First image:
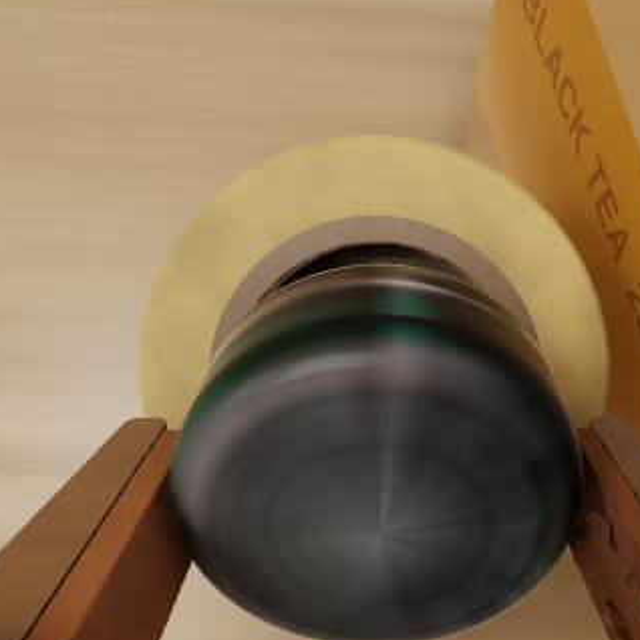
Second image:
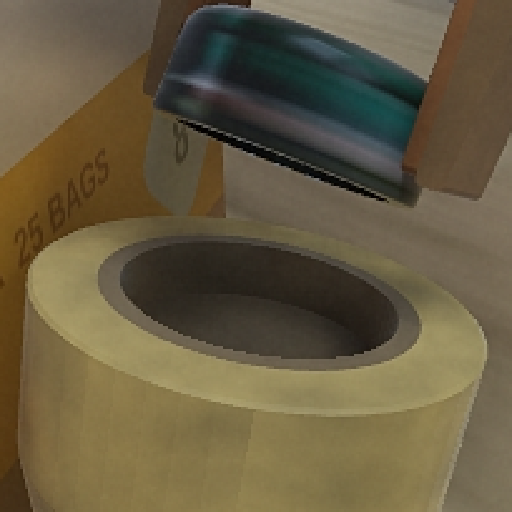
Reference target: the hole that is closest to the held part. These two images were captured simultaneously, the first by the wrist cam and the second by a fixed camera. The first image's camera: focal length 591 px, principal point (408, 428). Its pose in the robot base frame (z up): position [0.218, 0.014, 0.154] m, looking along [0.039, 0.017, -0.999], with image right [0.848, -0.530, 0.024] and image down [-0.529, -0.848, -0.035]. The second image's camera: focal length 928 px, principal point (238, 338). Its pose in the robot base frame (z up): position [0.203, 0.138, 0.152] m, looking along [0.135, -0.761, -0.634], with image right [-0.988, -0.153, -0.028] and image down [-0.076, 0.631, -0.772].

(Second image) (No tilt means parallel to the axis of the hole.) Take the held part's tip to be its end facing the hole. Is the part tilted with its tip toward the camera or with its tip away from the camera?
It's tilted 17° with its tip toward the camera.
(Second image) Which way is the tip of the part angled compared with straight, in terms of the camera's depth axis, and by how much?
Toward the camera, 17°
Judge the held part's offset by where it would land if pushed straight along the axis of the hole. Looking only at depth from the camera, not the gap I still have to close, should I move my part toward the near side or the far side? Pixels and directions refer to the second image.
Toward the near side.
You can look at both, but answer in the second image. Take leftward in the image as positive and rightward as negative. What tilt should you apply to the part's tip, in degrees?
-11°
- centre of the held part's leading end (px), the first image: (381, 433)
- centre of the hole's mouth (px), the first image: (378, 392)
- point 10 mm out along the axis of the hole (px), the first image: (377, 408)
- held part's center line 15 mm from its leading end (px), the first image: (382, 523)
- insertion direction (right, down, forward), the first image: [-0.04, -0.26, 0.96]
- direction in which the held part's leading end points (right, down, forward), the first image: [-0.04, -0.57, 0.82]
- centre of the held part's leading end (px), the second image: (282, 161)
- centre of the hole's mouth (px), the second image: (260, 293)
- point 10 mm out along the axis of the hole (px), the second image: (271, 233)
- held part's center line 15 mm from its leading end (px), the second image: (319, 63)
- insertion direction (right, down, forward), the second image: [-0.15, 0.89, 0.43]
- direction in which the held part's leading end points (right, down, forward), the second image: [-0.36, 0.92, 0.15]
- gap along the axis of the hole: 21 mm
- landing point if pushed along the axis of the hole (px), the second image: (259, 291)
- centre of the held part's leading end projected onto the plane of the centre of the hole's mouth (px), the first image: (382, 395)
